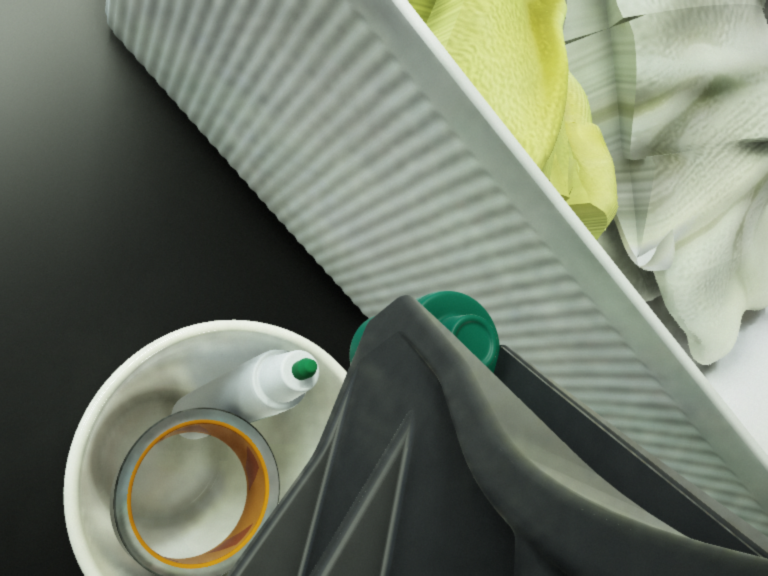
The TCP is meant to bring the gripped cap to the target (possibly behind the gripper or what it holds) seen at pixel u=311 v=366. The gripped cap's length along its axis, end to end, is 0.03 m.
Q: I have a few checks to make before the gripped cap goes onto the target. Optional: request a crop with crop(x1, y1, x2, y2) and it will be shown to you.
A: crop(240, 220, 470, 450)
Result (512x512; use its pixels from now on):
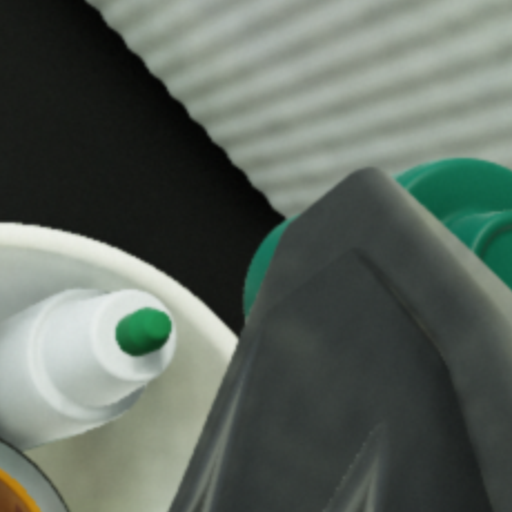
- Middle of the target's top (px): (159, 326)
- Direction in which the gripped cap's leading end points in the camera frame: [-0.46, 0.18, 0.87]
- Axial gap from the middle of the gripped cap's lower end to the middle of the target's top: 43 mm
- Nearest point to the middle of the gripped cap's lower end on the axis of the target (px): (342, 293)
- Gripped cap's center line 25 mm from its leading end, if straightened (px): (484, 278)
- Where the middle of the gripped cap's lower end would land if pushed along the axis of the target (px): (146, 334)
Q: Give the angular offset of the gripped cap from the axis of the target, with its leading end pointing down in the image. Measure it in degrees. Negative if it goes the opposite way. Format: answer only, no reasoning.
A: 1
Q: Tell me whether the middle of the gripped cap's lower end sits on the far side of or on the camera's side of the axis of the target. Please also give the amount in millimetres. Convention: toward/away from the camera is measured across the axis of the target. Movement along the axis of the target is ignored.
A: Camera's side, 2 mm
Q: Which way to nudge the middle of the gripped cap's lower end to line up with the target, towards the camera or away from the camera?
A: Away
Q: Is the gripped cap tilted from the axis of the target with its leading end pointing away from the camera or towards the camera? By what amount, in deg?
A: 0 degrees
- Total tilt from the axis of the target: 1 degree
